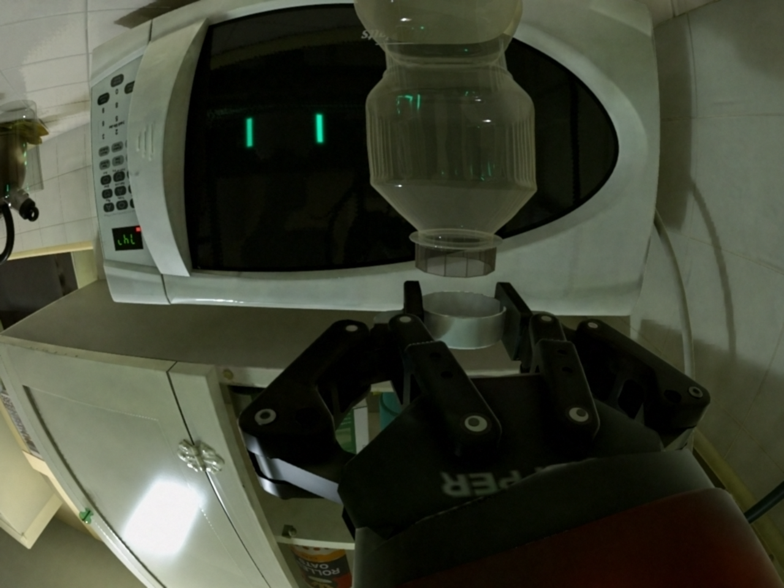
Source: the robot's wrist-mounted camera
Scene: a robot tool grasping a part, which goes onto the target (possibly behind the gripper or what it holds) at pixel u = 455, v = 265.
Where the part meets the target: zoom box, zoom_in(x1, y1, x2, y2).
zoom_in(390, 200, 550, 360)
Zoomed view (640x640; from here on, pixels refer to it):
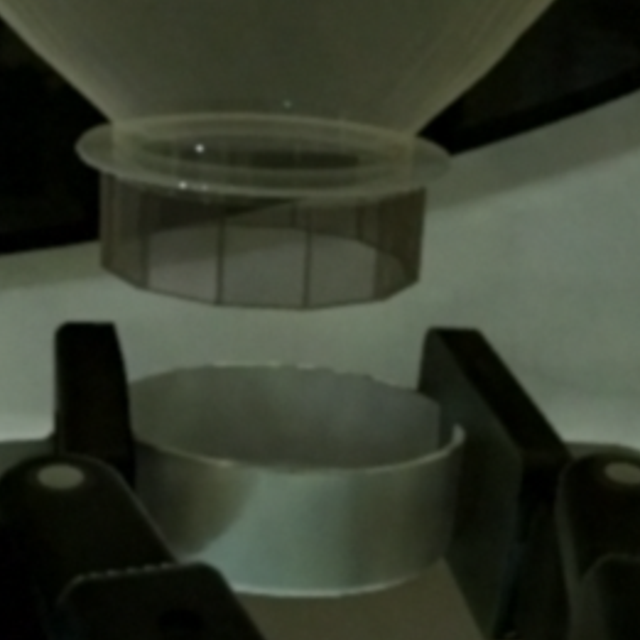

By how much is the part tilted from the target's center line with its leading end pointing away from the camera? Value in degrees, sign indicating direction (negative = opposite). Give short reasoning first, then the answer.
Leading end at (286, 411)
10 mm back along its center line: (279, 495)
If it were straight, that would be at (280, 492)
The difference has a component of 2.6 px toward the camera
At about 3.64 px/mm, that's 2.6 / 3.64 = 0.7 mm
Its rear end leans asin(0.7 / 10) = 4° that way, so its leading end points away from the camera
Answer: 4

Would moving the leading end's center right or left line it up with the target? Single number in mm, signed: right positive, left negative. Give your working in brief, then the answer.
Leading end at (286, 411), target at (259, 262)
Gap along the axis ≈ 17.2 mm
Pushed straight on, it lands at (295, 262)
Its miss has a component of 35.7 px right
Scale that way ≈ 9.26 px/mm
Offset = 35.7 / 9.26 = 3.9 mm
Answer: -3.9
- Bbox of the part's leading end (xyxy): [107, 362, 463, 473]
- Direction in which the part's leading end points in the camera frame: [0.01, -0.96, -0.28]
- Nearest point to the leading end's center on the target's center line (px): (251, 411)
